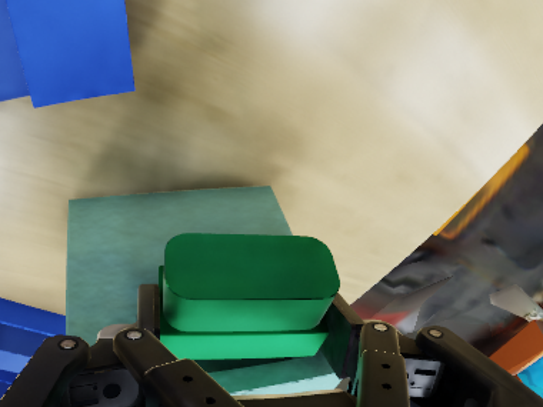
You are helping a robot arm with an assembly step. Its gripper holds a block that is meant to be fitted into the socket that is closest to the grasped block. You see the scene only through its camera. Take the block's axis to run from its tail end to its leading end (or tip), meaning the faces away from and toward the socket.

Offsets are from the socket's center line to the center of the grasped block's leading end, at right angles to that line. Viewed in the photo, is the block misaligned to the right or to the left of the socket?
Right
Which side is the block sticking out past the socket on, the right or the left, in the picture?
right
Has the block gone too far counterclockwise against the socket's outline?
No
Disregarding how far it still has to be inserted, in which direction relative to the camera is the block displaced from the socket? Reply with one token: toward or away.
away
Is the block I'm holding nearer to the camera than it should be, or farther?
It's farther than it should be.
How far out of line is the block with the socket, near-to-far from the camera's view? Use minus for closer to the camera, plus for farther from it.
+1.9 mm
